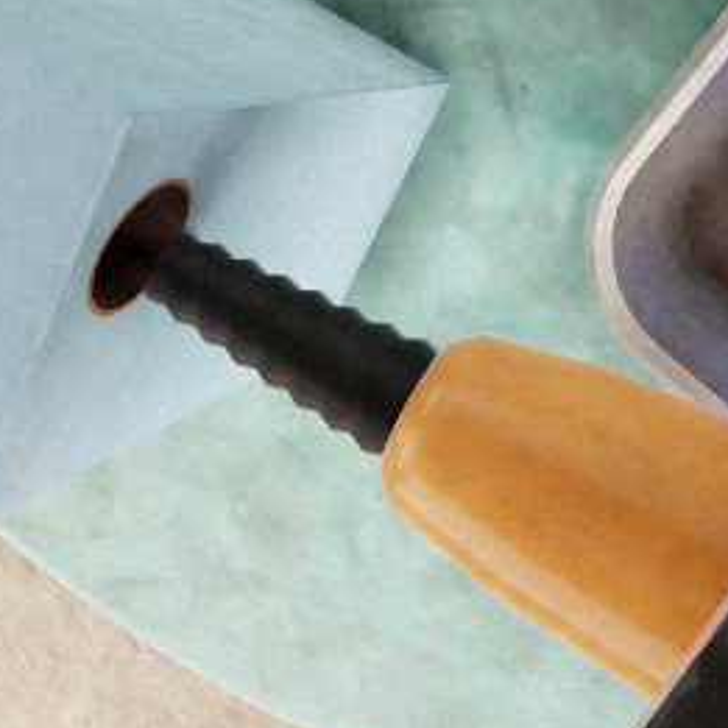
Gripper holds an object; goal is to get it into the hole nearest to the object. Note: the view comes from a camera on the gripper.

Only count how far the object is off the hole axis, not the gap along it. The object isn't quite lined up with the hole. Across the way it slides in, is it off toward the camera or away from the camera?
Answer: away

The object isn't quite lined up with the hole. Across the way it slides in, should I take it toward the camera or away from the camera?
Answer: toward

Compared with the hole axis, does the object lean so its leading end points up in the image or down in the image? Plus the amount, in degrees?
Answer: down, 3 degrees

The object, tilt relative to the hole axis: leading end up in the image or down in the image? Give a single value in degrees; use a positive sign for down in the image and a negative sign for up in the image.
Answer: 3

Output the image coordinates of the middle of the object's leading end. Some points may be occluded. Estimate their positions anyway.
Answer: (165, 263)

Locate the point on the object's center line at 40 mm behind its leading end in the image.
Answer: (611, 514)

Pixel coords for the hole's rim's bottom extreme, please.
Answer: (100, 309)

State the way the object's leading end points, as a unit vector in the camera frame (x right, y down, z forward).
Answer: [-0.87, -0.45, 0.20]

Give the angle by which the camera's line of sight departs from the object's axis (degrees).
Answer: 68 degrees

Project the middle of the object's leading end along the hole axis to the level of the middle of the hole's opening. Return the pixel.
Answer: (155, 256)
